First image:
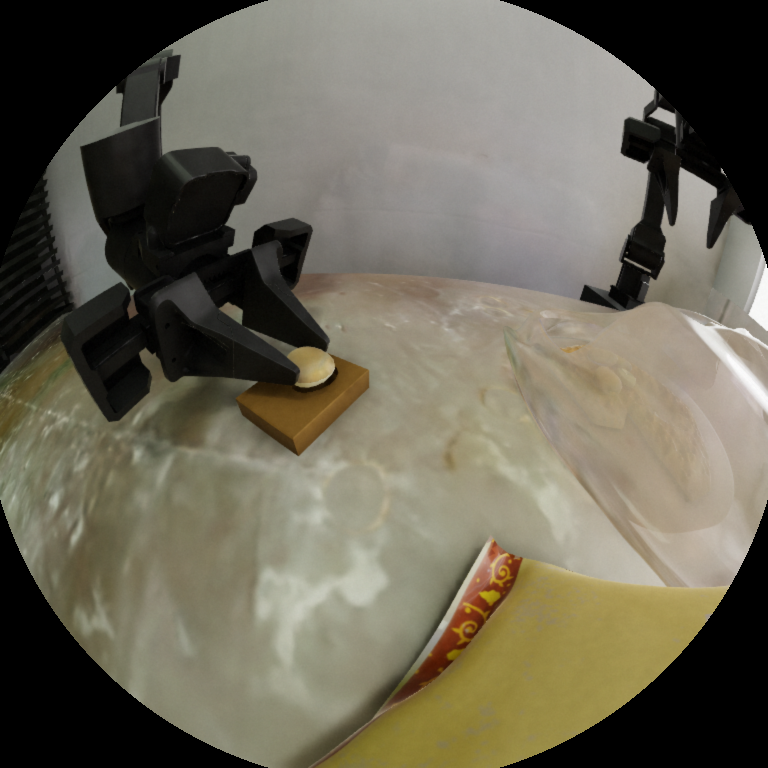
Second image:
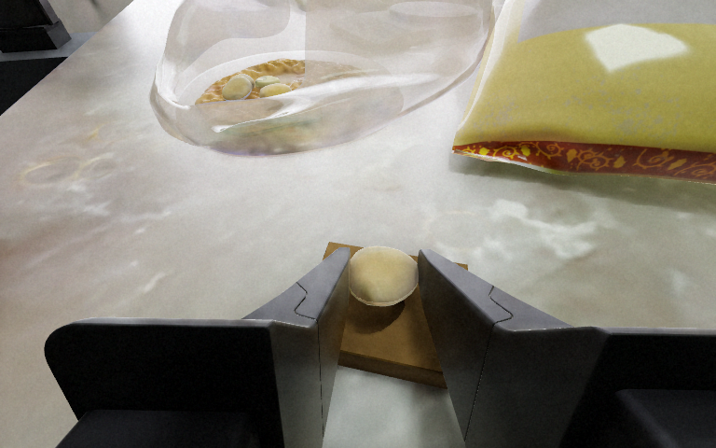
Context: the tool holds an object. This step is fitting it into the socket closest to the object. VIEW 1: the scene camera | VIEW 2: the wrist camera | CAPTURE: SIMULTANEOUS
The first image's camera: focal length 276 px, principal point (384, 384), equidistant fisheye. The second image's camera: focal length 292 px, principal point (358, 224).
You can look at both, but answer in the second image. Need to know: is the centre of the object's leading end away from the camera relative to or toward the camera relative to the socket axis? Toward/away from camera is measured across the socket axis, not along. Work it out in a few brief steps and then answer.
The second image: leading end at (381, 281), socket at (367, 296)
The first image: leading end at (308, 372), socket at (311, 374)
Let g be the gap along the axis, d the offset away from the second image's camera, and s the offset to the right in the second image
s ≈ 5.1 mm
In the second image it looks 6.1 mm out along the axis: 0.52 g + 0.85 d - 0.04 s = 6.1
In the first image it looks 1.5 mm out along the axis: 0.8 g - 0.42 d - 0.44 s = 1.5
Solving: g = 6.5 mm, d = 3.4 mm
=> away
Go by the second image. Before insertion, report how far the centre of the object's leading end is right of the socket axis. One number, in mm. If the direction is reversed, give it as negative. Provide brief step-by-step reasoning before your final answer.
Leading end at (381, 281), socket at (367, 296)
Gap along the axis ≈ 6.5 mm
Pushed straight in, it lands at (380, 290)
Its miss has a component of 12.9 px right
Scale that way ≈ 2.52 px/mm
Offset = 12.9 / 2.52 = 5.1 mm
=> 5.1
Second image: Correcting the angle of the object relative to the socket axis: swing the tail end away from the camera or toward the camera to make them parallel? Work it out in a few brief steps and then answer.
Leading end at (381, 281)
10 mm back along its center line: (383, 262)
If it were straight, that would be at (383, 265)
The difference has a component of 3.1 px away from the camera
At about 2.2 px/mm, that's 3.1 / 2.2 = 1.4 mm
Its tail end leans asin(1.4 / 10) = 8° that way, so its leading end points toward the camera
=> toward
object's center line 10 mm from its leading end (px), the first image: (308, 357)
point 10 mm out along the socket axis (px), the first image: (308, 360)
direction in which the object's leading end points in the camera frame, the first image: [-0.17, 0.72, 0.67]
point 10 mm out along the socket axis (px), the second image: (367, 282)
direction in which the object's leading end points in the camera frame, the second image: [-0.01, 0.80, 0.60]
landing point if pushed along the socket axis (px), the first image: (310, 381)
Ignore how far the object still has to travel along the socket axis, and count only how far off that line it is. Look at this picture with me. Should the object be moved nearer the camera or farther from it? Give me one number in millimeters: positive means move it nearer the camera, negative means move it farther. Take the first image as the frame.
-6.1 mm
